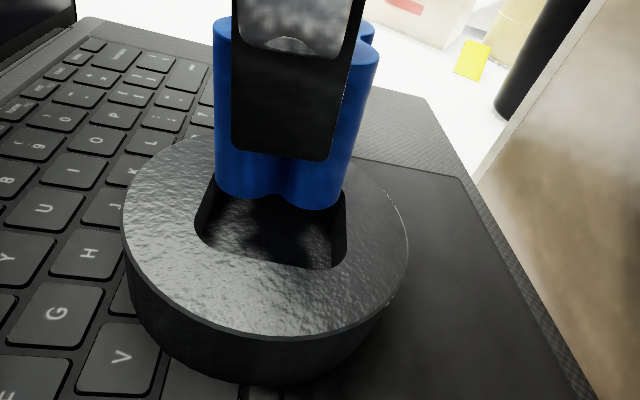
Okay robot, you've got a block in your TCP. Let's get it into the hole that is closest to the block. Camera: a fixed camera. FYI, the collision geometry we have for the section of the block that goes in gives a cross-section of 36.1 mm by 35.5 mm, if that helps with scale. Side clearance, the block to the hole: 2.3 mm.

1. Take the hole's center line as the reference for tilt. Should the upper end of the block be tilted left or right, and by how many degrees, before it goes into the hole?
Right, 5 degrees
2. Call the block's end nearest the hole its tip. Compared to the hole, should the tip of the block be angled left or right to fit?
Left.
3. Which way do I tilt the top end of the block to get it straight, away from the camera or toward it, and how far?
Away from the camera, 2 degrees
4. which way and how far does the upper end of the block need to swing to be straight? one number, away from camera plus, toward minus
+2°
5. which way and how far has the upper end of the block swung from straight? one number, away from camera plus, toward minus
-2°
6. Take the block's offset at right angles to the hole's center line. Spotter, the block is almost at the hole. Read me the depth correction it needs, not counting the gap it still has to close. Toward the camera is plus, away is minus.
+14.2 mm
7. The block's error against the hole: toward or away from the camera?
Away
